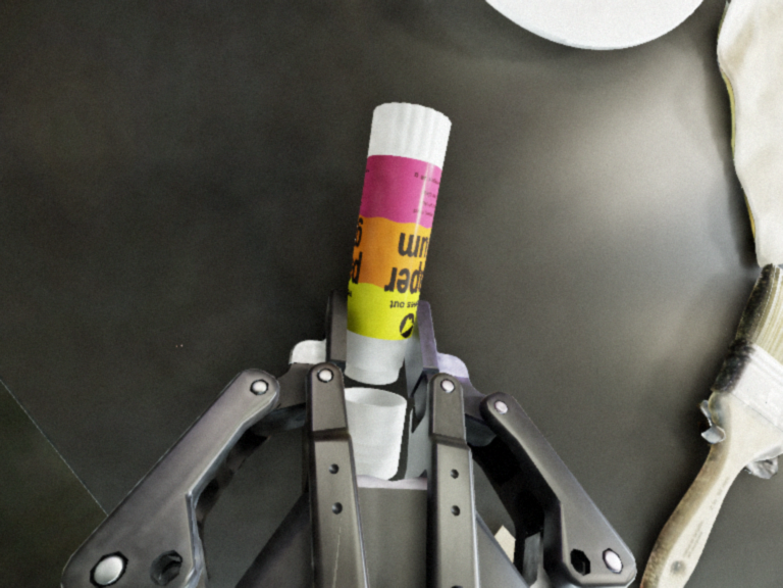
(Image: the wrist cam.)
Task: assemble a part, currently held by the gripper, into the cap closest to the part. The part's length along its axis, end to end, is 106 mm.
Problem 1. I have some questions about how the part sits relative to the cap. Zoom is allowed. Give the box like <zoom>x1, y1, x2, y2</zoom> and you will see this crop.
<zoom>210, 100, 540, 430</zoom>
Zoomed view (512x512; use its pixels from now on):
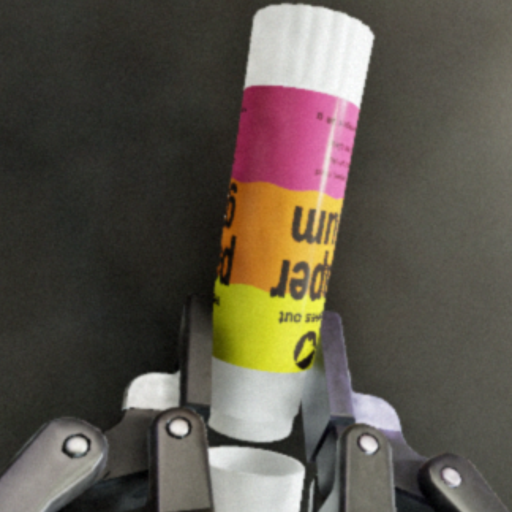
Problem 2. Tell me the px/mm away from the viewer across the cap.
0.9
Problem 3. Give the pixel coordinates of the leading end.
x=248, y=424
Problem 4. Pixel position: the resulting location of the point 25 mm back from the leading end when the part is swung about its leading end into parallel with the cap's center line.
x=260, y=336
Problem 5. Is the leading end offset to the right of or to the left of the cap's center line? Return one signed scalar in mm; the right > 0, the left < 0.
-2.5
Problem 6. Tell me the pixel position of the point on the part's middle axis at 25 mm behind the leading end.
x=262, y=339
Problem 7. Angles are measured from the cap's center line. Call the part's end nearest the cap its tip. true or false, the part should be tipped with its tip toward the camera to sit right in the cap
true
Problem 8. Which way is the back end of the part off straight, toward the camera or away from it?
Toward the camera, by 11°.
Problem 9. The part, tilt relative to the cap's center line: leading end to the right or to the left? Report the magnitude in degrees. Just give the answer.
1 degree left
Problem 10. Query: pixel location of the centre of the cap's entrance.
x=251, y=460
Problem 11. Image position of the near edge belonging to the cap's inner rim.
x=250, y=474
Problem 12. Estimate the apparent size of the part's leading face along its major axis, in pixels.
87
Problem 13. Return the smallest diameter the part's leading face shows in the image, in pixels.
33
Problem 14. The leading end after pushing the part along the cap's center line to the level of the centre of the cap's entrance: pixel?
x=243, y=459
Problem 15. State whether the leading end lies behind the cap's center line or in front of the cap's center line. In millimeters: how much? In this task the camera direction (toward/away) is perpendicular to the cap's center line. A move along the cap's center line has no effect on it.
0.2 mm in front
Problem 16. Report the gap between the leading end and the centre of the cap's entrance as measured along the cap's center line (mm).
9.9
